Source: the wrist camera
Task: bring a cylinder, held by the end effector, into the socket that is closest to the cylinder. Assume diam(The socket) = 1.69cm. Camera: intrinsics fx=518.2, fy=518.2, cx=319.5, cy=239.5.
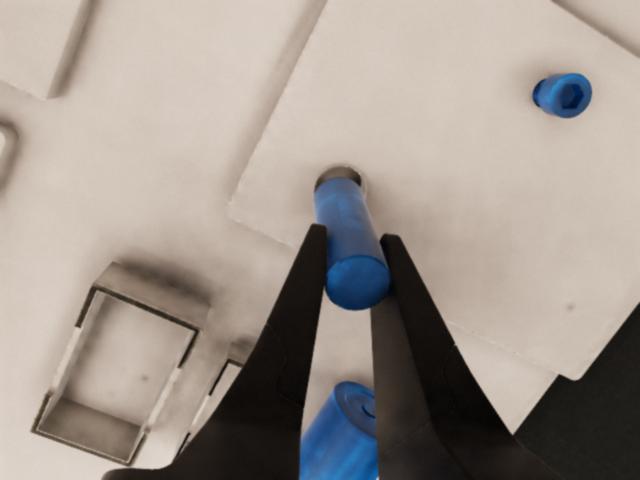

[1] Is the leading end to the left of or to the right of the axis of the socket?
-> Left
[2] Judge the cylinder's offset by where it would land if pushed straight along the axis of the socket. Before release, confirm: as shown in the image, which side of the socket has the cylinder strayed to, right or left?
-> Left
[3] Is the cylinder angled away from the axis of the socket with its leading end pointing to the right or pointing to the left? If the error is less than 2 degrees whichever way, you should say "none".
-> none
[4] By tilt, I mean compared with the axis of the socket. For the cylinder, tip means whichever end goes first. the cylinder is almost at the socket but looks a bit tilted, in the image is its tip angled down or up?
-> its tip is angled up.
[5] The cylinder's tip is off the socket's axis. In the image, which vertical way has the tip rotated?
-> Up
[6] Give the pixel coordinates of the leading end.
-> (338, 199)
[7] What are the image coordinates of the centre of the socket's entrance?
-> (340, 192)
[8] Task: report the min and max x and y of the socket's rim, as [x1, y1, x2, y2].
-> [314, 166, 366, 216]
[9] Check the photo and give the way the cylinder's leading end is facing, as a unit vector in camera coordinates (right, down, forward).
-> [-0.07, -0.48, 0.88]
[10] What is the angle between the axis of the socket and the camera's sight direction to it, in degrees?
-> 15 degrees
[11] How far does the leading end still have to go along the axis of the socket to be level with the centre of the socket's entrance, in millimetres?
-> Hard to tell when looking along the axis: about 1 to 20 mm. A side view would help.
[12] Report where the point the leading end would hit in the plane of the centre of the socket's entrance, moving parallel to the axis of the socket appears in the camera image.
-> (336, 194)
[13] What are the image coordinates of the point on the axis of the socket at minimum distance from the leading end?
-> (342, 197)
